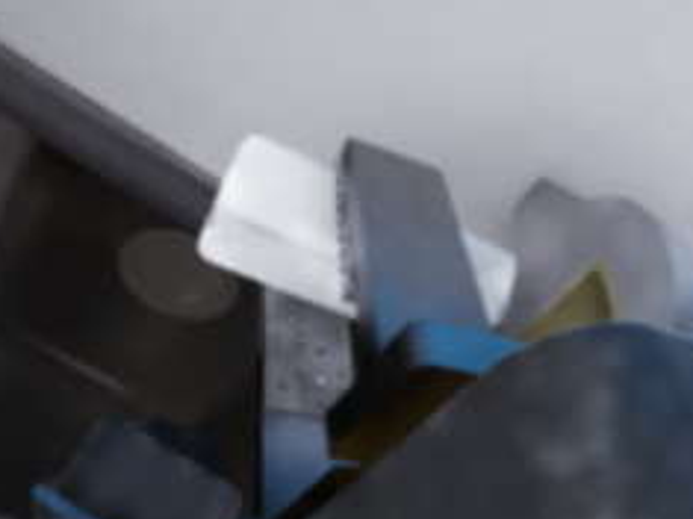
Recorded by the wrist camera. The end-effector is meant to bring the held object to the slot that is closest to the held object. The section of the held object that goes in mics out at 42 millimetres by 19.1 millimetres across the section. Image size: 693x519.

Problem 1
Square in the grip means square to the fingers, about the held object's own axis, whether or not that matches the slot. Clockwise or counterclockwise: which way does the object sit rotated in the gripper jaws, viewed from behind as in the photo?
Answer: Clockwise
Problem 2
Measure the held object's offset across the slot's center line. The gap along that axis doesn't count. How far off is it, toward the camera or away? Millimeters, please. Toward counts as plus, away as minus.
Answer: -2 mm
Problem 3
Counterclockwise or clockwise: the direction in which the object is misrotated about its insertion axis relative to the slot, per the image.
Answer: clockwise
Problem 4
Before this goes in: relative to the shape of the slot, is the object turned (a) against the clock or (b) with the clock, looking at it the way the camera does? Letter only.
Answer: b
